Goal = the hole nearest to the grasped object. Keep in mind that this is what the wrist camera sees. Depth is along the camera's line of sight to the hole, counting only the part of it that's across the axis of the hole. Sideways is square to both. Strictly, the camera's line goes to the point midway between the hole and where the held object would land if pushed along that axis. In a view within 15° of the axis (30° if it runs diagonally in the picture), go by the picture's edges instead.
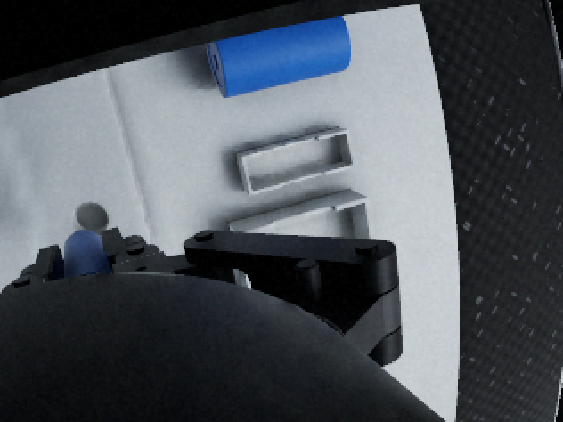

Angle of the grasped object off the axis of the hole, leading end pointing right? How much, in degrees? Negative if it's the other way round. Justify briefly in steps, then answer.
Leading end at (84, 249)
20 mm back along its center line: (86, 266)
If it were straight, that would be at (77, 265)
The difference has a component of 8.6 px right
At about 2.81 px/mm, that's 8.6 / 2.81 = 3.1 mm
Its rear end leans asin(3.1 / 20) = 9° that way, so its leading end points left
Final answer: -9
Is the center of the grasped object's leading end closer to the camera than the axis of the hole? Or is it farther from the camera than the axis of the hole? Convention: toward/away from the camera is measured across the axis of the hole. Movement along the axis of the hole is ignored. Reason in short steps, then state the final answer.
Leading end at (84, 249), hole at (89, 220)
Gap along the axis ≈ 33.4 mm
Pushed straight in, it lands at (92, 228)
Its miss has a component of 6.2 px farther from the camera
Scale that way ≈ 2.11 px/mm
Offset = 6.2 / 2.11 = 2.9 mm
Final answer: Farther
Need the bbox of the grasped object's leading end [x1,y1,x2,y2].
[63, 229, 104, 268]
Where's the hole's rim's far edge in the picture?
(82, 236)
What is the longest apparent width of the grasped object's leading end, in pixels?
41 px
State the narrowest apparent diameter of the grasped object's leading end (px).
39 px
